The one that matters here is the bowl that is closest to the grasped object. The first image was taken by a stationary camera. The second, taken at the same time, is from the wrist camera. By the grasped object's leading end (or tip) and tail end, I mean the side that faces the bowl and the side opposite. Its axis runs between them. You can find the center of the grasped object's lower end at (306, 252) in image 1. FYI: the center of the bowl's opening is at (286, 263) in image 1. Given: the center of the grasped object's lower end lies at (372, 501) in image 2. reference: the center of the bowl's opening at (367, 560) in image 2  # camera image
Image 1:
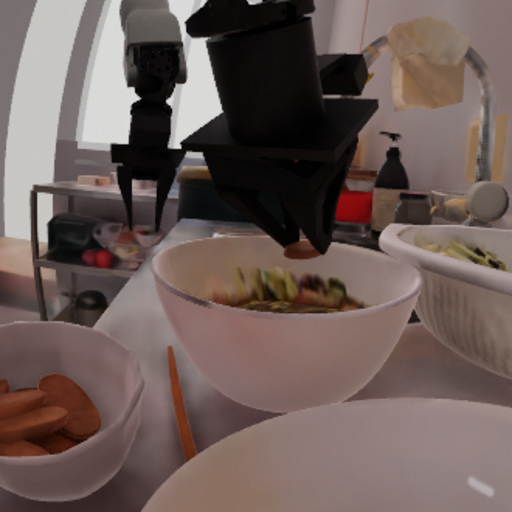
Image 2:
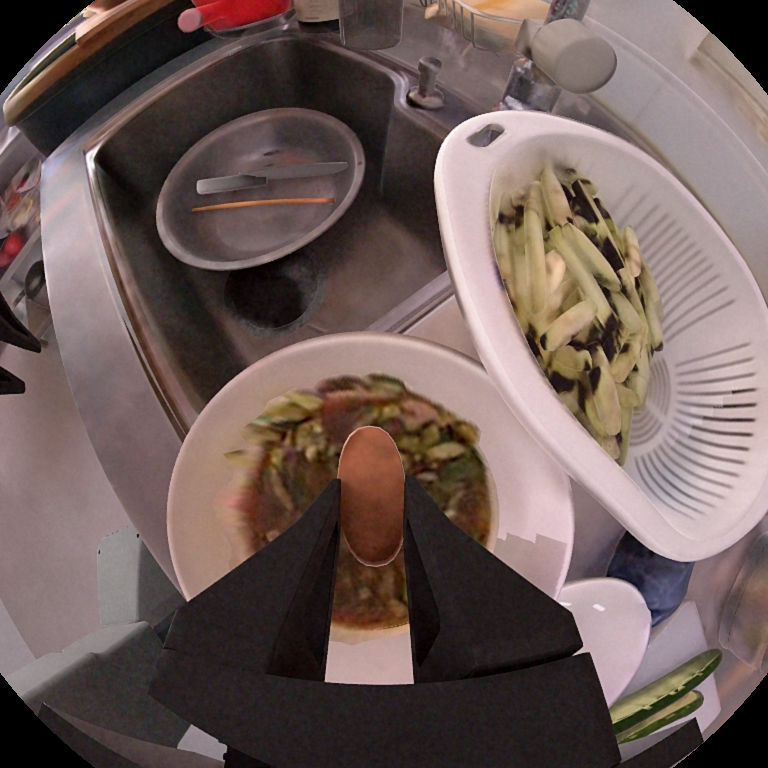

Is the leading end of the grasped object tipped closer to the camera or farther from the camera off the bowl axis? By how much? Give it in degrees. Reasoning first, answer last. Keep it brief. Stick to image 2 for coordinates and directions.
If it were straight, the grasped object would be seen about 12° from end-on
It's seen about 11° from end-on
Its tail end leans 12 - 11 = 1° closer to the camera, so its leading end points farther from the camera
So: farther, 1°

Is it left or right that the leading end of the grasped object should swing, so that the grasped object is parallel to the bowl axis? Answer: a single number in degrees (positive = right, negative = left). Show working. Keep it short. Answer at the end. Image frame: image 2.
Leading end at (372, 501)
10 mm back along its center line: (372, 506)
If it were straight, that would be at (372, 507)
The difference has a component of 0.1 px left
At about 2.99 px/mm, that's 0.1 / 2.99 = 0.0 mm
Its tail end leans asin(0.0 / 10) = 0° that way
So: 0

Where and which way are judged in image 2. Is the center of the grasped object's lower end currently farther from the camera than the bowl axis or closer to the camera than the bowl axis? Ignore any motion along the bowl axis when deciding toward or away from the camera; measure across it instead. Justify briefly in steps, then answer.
Image 2: leading end at (372, 501), bowl at (367, 560)
Image 1: leading end at (306, 252), bowl at (286, 263)
Let g be the gap along the axis, d the offset away from image 2's camera, and s the offset to the right in image 2
s ≈ 0.2 mm
In image 2 it looks -22.0 mm out along the axis: 0.37 g + 0.93 d = -22.0
In image 1 it looks 8.2 mm out along the axis: 0.97 g - 0.21 d - 0.14 s = 8.2
Solving: g = 3.1 mm, d = -24.9 mm
So: closer
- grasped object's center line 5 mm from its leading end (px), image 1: (307, 246)
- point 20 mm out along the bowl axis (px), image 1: (288, 233)
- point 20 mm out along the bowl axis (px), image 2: (365, 581)
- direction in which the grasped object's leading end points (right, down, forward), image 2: [-0.02, 0.16, 0.99]
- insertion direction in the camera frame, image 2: [-0.02, 0.15, 0.99]
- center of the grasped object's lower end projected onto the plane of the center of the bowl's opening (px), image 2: (372, 499)
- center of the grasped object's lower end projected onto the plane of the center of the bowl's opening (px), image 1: (306, 256)

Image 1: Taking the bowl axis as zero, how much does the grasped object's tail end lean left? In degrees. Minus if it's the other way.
0

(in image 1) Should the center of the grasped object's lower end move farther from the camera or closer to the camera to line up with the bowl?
closer

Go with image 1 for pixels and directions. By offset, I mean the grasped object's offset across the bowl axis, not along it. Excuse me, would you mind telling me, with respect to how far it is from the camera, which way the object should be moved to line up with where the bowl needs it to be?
Nearer the camera
